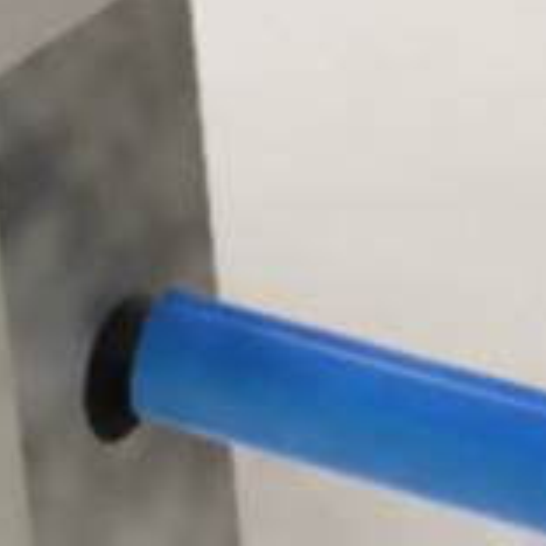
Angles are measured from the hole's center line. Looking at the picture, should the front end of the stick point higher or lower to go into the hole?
lower
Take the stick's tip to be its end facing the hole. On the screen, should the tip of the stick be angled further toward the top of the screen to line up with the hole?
No
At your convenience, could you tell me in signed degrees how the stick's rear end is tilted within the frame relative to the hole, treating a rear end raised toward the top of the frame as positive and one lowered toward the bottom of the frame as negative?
-4°
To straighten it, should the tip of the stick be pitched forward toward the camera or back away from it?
The tip should be pitched back away from the camera.
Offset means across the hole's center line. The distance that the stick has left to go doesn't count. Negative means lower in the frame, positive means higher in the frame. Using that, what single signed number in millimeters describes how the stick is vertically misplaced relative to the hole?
+1.3 mm
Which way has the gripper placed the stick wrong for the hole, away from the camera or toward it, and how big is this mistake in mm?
Toward the camera, 1.3 mm.
